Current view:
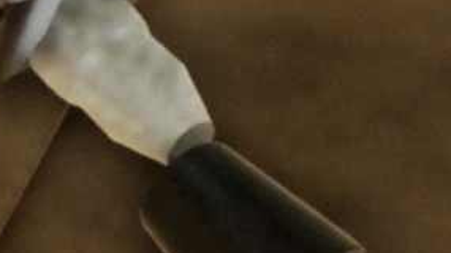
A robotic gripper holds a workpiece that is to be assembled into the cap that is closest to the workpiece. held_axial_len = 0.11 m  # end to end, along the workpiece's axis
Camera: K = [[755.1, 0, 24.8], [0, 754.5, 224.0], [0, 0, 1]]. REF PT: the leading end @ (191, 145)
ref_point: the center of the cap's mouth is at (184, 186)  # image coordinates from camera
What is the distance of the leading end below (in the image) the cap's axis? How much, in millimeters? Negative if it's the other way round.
-4.5
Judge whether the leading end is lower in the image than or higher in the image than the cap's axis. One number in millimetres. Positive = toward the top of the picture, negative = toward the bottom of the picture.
4.5
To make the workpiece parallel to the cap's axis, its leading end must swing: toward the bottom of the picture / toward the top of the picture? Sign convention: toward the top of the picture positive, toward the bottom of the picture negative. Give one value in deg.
1.1
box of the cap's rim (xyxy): [141, 143, 227, 226]
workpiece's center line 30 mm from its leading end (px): (69, 27)
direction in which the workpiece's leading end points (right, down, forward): [0.52, 0.67, -0.53]
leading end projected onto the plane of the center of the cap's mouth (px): (206, 160)
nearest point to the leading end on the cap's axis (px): (169, 172)
